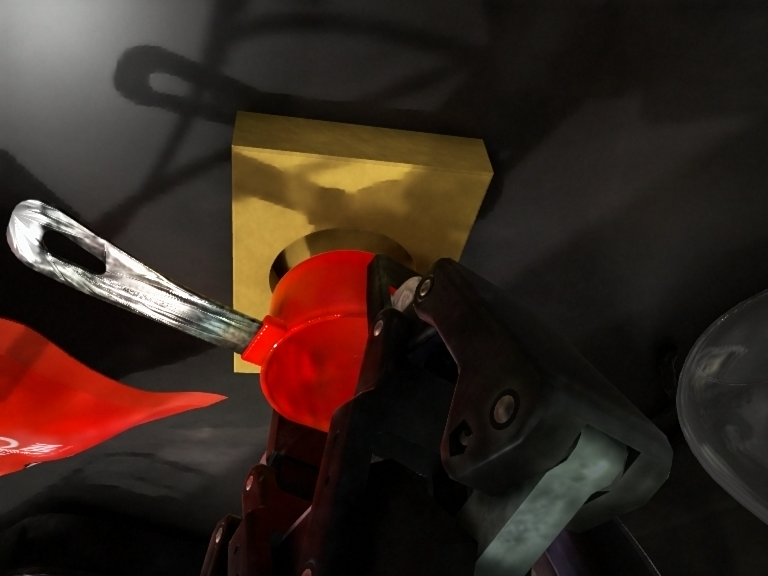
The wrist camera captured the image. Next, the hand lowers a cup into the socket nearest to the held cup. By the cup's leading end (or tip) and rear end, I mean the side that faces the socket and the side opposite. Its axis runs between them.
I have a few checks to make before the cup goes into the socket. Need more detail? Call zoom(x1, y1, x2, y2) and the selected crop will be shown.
zoom(210, 200, 460, 450)
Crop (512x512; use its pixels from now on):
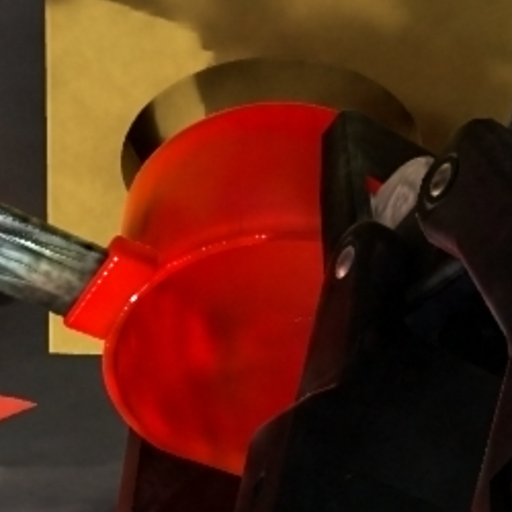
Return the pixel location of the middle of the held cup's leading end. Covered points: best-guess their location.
(276, 217)
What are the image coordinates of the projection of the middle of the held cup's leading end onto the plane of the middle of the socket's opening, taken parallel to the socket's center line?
(274, 168)
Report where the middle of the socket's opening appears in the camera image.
(273, 167)
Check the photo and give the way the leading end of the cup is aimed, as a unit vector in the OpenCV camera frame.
[-0.09, -0.62, 0.78]
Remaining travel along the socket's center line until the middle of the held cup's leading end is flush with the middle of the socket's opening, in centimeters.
1.1 cm
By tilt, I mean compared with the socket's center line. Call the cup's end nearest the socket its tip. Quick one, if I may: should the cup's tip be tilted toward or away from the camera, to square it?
Toward
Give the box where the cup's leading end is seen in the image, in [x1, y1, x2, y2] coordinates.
[128, 96, 421, 321]
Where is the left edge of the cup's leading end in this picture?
(129, 225)
